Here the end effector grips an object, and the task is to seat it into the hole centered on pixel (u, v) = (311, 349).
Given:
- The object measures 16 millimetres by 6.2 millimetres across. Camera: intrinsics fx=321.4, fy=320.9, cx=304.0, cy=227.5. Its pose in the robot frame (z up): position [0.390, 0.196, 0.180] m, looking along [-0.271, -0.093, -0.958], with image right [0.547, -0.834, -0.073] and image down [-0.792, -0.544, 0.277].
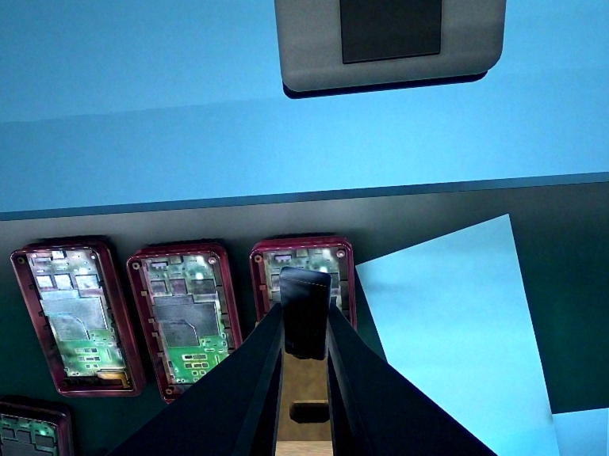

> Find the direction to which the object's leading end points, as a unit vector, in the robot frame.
[-0.78, -0.48, -0.41]
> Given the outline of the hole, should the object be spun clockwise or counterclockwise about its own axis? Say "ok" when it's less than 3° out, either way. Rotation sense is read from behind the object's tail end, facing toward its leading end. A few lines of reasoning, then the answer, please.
Across its leading end, its midline runs from (285, 348) to (325, 356)
Matched to the hole, that would run from (285, 351) to (325, 352)
So it's rolled about 12° clockwise
So: counterclockwise
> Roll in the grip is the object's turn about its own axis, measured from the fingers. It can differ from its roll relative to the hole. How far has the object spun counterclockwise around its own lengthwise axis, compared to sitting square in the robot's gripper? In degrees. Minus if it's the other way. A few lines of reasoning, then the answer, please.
Across its leading end, its midline runs from (285, 348) to (325, 356)
Square in the fingers, that would run from (285, 352) to (325, 352)
So it's rolled about 13° clockwise
So: -13
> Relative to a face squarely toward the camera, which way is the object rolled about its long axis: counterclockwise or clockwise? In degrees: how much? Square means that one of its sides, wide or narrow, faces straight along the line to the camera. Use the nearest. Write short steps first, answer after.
Across its leading end, its midline runs from (285, 348) to (325, 356)
Square to the camera, that would run from (285, 352) to (325, 352)
So it's rolled about 13° clockwise
So: clockwise, 13°
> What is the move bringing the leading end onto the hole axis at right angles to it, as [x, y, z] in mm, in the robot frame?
[4.6, 4.7, -11.2]
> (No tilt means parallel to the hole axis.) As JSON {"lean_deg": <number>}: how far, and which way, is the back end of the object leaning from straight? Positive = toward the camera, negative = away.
{"lean_deg": -4}
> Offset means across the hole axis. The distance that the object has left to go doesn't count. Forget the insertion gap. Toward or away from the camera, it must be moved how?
Away from the camera
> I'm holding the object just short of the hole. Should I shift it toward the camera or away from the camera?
I should shift it away from the camera.
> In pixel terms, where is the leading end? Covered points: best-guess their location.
(305, 352)
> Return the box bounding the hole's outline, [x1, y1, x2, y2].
[291, 340, 330, 359]
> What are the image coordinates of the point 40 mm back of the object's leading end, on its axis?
(305, 286)
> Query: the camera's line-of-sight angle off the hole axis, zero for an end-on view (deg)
24°
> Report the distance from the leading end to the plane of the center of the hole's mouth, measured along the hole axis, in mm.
28.3 mm
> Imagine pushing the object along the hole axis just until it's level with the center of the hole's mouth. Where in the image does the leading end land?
(312, 377)
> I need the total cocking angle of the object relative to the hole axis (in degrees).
9°
